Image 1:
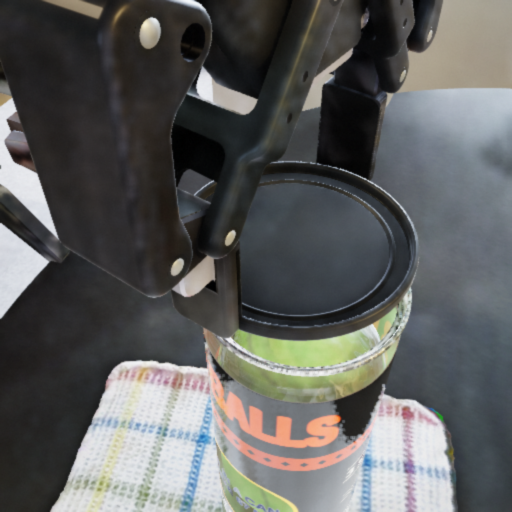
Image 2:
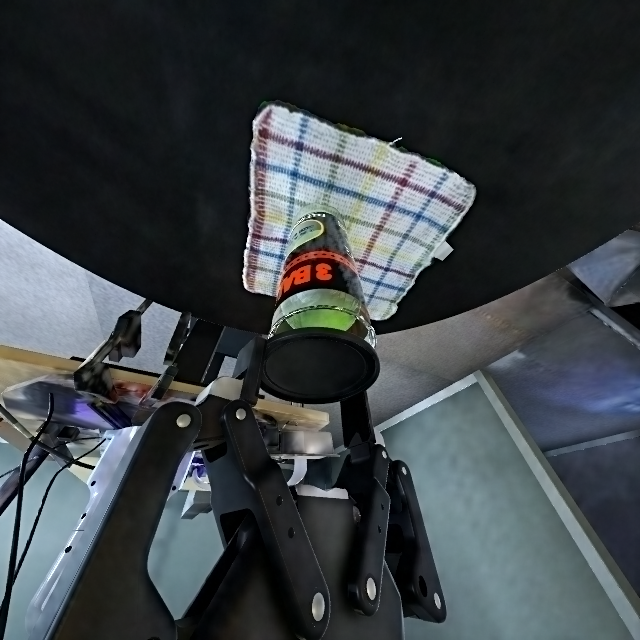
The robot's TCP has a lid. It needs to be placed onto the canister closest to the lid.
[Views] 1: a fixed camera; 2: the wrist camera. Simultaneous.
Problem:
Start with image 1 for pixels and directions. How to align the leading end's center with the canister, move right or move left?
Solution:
Right

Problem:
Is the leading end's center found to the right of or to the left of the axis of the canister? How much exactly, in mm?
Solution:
Left, 4.3 mm

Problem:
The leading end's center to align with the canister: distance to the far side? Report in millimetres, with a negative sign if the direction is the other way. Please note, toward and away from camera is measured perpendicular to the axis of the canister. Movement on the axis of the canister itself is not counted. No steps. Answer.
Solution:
-3.6

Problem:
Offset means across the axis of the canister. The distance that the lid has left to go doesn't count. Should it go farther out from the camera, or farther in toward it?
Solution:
Farther in toward the camera, 3.6 mm.
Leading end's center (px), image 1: [293, 244]
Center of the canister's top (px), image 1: [303, 281]
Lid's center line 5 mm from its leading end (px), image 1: [294, 233]
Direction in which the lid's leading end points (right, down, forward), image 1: [0.00, 0.71, 0.71]
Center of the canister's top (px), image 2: [321, 348]
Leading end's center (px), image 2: [315, 369]
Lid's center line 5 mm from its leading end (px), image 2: [315, 375]
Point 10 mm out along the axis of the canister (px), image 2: [322, 360]
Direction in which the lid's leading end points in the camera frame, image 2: [-0.02, -0.70, 0.72]
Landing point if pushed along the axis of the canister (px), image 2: [315, 351]
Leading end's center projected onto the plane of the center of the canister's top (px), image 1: [291, 273]
